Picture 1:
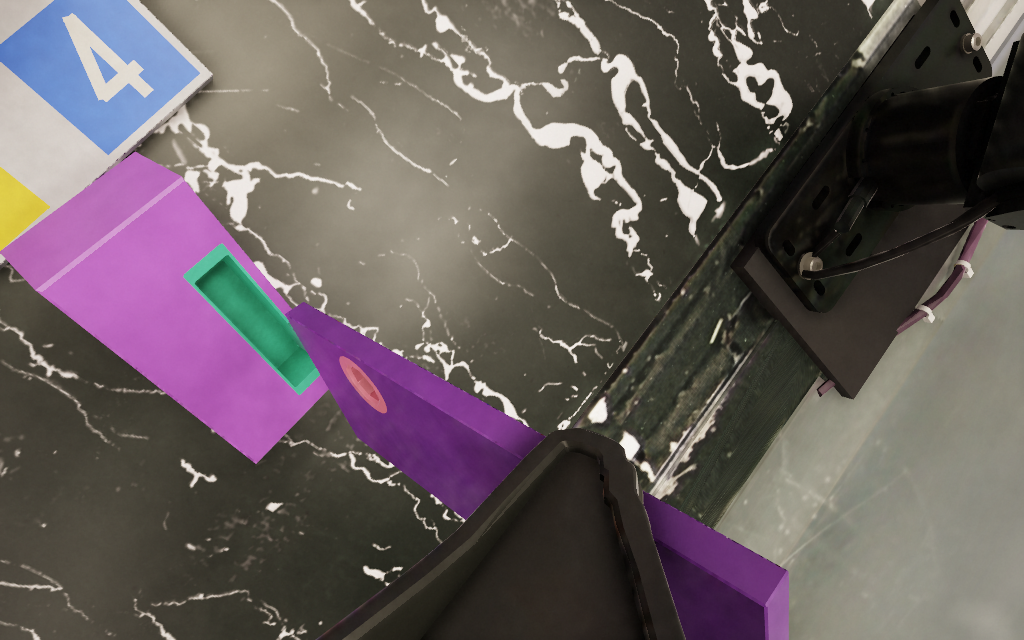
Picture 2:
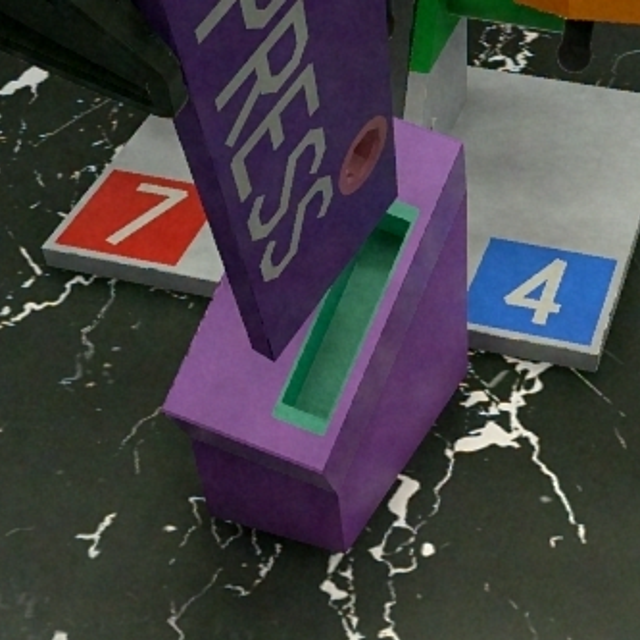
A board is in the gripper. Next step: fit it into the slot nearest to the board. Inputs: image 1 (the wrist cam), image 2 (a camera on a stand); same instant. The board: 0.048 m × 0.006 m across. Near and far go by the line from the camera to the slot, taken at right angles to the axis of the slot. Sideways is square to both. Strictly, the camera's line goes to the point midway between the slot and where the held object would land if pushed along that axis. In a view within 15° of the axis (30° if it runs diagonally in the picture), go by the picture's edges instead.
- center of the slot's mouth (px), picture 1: (264, 327)

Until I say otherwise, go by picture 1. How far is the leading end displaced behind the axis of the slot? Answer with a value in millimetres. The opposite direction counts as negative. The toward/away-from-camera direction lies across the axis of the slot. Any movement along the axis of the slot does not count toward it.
1.8
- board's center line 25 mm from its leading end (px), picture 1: (381, 407)
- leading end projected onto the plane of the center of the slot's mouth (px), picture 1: (269, 329)
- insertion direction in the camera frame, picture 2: [0.00, 0.19, 0.98]
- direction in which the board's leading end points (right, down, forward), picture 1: [-0.69, -0.28, 0.67]
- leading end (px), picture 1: (332, 374)
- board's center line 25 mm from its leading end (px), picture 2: (315, 210)

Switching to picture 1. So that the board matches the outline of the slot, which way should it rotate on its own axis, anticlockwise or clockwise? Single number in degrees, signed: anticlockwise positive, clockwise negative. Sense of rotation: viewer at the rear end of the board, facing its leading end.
10

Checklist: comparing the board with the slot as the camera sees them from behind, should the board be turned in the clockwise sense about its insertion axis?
No
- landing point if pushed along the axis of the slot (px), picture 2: (346, 318)
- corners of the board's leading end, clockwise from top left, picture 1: (284, 314), (303, 301), (372, 424), (357, 437)

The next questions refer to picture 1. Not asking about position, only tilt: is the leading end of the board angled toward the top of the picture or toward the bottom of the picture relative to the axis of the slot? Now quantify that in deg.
1° down
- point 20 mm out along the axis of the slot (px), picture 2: (336, 283)

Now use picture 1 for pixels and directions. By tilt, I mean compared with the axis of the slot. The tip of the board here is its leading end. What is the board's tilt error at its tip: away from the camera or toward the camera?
The tip is off by 8° away from the camera.

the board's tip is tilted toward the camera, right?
no
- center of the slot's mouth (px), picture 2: (347, 310)
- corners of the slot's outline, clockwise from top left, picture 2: (366, 205), (411, 221), (326, 420), (280, 402)
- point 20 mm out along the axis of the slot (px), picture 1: (300, 352)
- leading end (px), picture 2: (327, 270)
